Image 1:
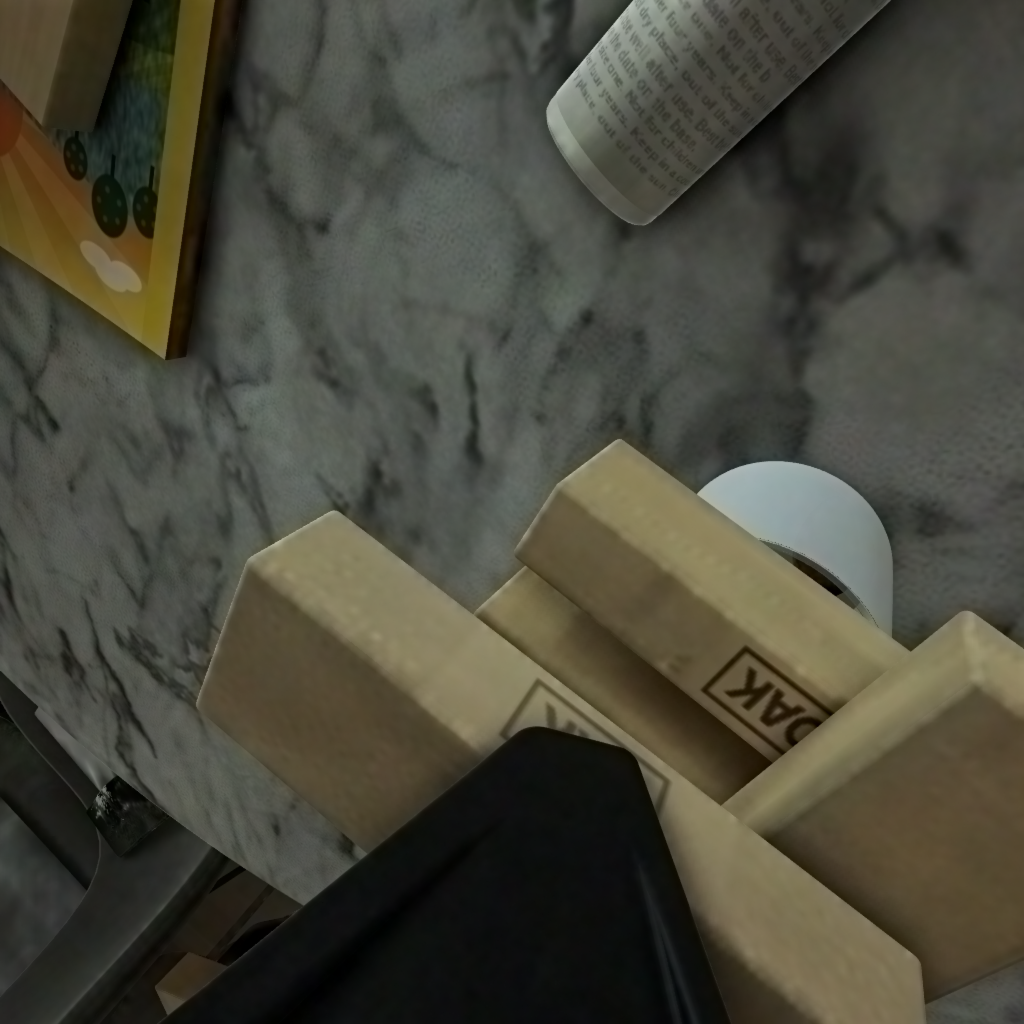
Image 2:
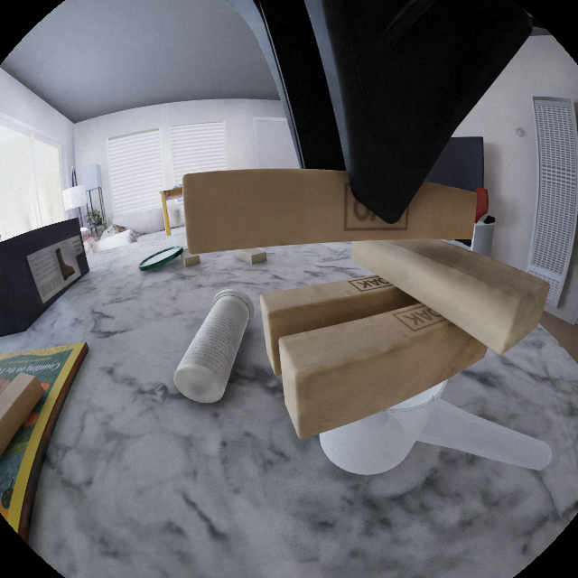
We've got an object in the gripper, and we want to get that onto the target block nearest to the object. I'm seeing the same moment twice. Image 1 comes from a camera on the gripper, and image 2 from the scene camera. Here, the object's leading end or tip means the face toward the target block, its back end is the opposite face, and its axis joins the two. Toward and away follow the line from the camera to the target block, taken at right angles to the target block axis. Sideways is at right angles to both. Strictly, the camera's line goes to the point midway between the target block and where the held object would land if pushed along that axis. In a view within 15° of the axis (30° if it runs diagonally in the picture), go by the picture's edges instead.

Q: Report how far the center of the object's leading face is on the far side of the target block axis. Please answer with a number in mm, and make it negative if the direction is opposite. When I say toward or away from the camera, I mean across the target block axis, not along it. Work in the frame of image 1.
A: +12.0
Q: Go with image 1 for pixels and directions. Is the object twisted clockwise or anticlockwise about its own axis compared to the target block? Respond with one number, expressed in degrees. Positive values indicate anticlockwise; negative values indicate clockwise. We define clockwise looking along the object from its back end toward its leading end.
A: 0
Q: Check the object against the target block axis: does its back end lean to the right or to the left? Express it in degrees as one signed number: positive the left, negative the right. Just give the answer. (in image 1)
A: -3
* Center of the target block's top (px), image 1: (663, 622)
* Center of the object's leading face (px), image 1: (553, 777)
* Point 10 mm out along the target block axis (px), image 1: (639, 661)
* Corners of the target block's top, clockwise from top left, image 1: (558, 479), (847, 700), (768, 765), (508, 557)
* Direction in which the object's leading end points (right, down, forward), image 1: [0.41, -0.35, 0.84]
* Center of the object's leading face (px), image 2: (349, 231)
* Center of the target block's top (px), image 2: (329, 290)
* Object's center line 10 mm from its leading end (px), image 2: (350, 192)
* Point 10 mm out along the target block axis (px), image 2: (329, 261)
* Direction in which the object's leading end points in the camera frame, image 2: [0.02, 0.93, 0.37]
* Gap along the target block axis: 21.3 mm
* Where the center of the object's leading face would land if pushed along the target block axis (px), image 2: (347, 306)
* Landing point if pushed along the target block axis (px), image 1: (615, 678)
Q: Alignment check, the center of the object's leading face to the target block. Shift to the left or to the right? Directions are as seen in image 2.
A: Left
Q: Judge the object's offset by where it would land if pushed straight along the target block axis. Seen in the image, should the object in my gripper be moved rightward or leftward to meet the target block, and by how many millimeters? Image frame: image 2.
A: Leftward, 5.6 mm
